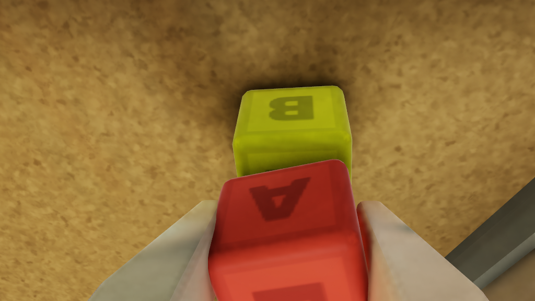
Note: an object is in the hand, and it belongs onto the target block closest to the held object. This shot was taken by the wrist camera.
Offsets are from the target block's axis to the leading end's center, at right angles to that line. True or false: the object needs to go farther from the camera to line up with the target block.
False

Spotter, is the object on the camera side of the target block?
No

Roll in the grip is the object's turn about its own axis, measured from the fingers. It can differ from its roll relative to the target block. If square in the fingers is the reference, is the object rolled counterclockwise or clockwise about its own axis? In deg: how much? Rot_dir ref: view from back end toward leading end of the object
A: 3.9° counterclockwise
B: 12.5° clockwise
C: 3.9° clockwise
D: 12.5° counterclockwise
D
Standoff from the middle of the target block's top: 8.8 mm
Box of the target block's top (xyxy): [233, 139, 349, 228]
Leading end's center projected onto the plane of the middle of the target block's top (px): (295, 195)
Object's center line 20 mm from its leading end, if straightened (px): (294, 269)

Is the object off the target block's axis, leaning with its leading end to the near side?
No

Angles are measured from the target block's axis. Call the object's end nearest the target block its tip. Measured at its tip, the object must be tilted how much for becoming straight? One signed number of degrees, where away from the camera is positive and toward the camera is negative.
-5.4°
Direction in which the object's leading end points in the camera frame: [0.06, -0.47, 0.88]
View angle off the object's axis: 36.2°
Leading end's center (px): (294, 215)

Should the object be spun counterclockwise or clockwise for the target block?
Clockwise

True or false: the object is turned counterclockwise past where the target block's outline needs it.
True
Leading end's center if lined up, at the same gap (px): (294, 206)
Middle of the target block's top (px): (294, 187)
